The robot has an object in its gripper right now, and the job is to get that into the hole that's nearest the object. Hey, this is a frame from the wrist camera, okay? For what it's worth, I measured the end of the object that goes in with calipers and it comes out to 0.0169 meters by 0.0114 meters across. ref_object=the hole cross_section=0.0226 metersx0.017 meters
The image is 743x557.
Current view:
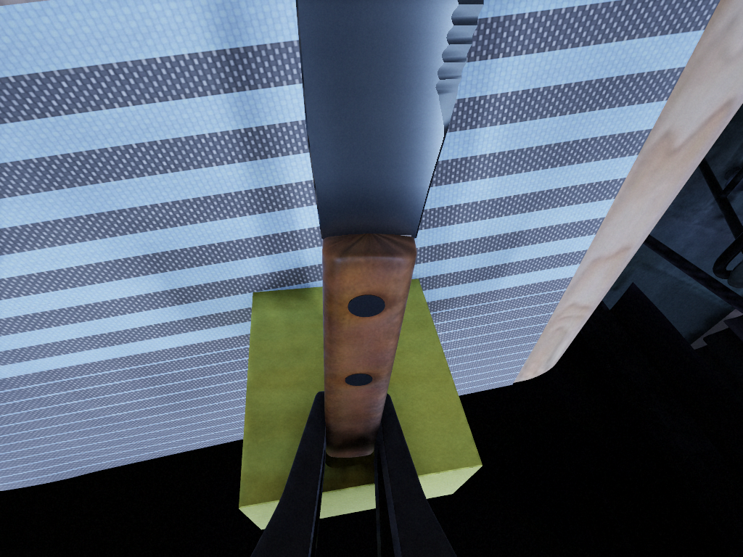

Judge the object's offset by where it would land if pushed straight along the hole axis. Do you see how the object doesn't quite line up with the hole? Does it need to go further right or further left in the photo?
It needs to go further right.
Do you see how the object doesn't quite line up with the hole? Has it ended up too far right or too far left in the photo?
It's ended up too far left.
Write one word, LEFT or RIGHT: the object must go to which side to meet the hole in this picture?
RIGHT
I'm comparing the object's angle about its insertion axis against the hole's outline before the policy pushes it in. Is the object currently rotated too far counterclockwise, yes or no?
No.
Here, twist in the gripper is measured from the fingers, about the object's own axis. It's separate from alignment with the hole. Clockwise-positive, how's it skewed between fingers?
-2°
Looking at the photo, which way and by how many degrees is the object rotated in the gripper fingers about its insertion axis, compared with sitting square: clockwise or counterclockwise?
counterclockwise, 2°
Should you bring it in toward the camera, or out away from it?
Out away from it
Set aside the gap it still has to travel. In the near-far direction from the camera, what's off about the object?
It's too near the camera.
